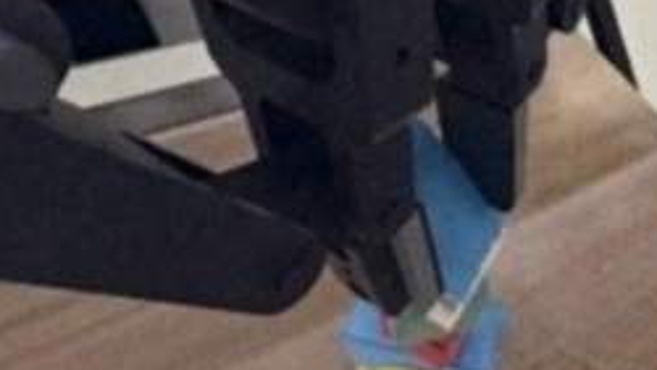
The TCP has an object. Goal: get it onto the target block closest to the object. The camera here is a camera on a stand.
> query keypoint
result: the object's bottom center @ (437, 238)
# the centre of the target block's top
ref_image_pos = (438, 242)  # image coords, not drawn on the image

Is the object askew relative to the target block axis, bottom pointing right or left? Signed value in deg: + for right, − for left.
0

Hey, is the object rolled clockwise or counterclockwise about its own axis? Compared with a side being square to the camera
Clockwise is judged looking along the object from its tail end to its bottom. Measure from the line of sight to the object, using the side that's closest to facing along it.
clockwise

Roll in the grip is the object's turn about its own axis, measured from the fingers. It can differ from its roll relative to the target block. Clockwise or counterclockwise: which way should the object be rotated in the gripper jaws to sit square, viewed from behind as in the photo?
Clockwise

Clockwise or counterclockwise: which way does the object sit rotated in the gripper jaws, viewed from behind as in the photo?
Counterclockwise

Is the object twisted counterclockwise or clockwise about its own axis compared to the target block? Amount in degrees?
counterclockwise, 6°

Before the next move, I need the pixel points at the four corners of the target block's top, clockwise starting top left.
(424, 181), (508, 226), (453, 314), (360, 261)

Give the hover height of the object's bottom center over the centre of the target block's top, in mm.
3.2 mm

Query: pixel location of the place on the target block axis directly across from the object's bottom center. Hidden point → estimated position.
(438, 237)

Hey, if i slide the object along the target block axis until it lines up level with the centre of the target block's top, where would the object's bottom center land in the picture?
(437, 243)

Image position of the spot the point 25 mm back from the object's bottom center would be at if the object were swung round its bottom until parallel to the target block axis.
(442, 189)

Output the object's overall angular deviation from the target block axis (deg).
0°
